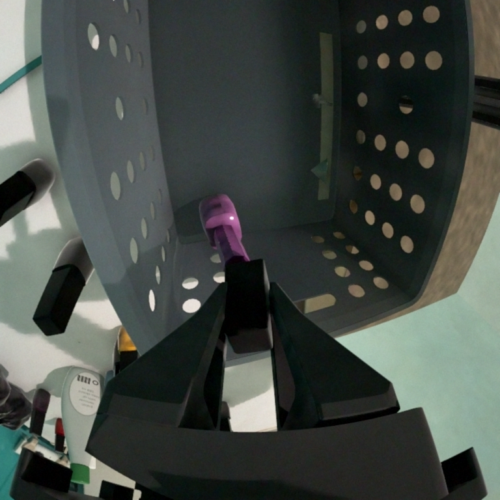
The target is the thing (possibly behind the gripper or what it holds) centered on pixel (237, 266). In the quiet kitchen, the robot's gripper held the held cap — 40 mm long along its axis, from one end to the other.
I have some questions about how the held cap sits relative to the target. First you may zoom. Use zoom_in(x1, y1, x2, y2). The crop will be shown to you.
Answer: zoom_in(190, 250, 350, 410)
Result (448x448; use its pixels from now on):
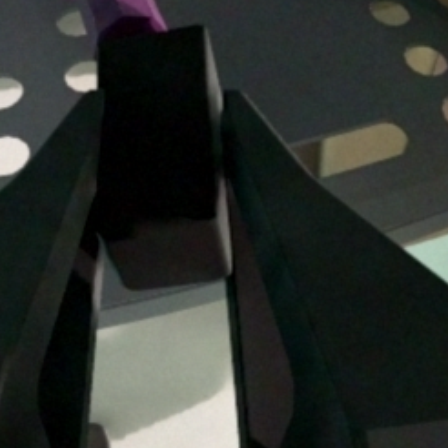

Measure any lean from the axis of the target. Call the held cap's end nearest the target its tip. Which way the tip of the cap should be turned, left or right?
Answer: It should be turned to the left.

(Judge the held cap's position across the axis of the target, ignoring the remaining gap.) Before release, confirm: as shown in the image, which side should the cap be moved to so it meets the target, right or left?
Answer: Left

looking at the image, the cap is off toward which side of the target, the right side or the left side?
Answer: the right side

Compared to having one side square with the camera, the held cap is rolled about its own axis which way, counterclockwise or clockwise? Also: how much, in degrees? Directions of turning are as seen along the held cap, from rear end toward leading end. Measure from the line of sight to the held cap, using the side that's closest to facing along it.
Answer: 10.6 degrees counterclockwise

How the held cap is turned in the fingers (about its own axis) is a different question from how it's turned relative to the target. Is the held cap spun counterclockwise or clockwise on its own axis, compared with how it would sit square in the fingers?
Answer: counterclockwise

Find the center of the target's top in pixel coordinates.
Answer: (131, 47)

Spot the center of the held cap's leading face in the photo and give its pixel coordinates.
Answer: (161, 75)

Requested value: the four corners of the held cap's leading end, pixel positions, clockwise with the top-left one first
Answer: (94, 42), (205, 22), (223, 105), (121, 122)

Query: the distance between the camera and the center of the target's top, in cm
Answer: 13.5 cm

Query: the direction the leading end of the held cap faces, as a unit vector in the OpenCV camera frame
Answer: [-0.02, -0.56, 0.83]

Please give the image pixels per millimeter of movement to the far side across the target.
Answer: 4.2

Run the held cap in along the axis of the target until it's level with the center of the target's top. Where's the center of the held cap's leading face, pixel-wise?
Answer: (147, 43)

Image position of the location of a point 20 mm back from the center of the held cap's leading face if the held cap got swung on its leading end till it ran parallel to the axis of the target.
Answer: (192, 150)

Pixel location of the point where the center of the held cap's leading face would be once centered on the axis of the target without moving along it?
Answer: (144, 79)
